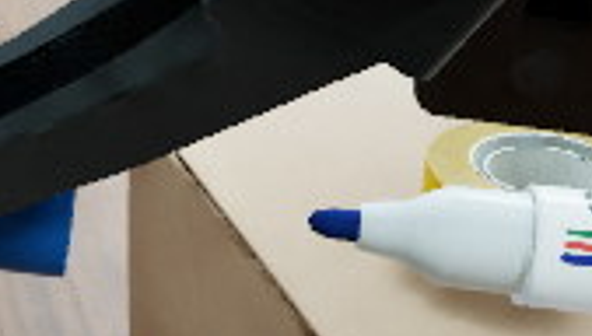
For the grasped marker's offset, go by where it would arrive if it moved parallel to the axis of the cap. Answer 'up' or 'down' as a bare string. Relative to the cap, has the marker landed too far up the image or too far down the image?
up

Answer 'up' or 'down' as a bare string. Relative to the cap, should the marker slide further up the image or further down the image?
down
